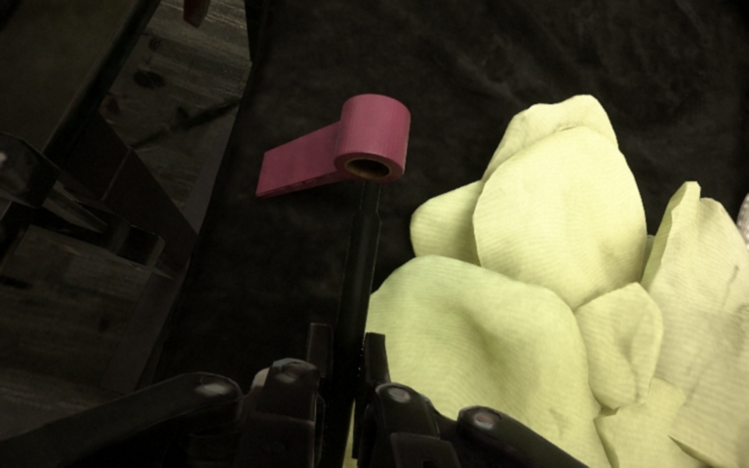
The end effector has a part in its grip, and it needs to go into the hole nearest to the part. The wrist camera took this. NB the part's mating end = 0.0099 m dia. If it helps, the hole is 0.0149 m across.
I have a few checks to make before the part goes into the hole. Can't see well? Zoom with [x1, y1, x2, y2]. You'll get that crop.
[300, 120, 430, 250]
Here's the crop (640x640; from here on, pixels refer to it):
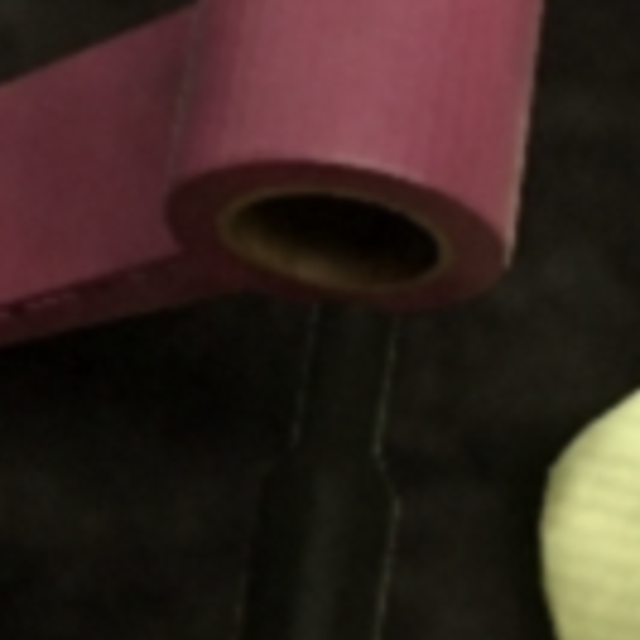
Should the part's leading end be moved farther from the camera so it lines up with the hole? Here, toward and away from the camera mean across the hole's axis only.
no
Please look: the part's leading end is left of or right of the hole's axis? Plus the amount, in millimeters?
right, 2.2 mm
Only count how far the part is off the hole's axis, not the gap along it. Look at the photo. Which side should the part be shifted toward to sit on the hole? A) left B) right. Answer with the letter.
A
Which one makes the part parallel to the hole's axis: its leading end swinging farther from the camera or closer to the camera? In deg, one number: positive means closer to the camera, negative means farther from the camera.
-8
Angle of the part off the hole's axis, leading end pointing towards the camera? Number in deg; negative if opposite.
8
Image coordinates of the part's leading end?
(356, 313)
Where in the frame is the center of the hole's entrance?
(335, 241)
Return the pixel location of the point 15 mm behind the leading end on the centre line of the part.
(324, 519)
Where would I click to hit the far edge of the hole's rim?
(329, 283)
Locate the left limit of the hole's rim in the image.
(230, 225)
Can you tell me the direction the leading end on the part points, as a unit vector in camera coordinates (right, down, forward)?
[0.15, -0.98, 0.14]
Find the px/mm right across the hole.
14.1
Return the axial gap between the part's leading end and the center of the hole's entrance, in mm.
4.6 mm
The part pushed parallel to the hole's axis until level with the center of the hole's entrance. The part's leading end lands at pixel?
(364, 254)
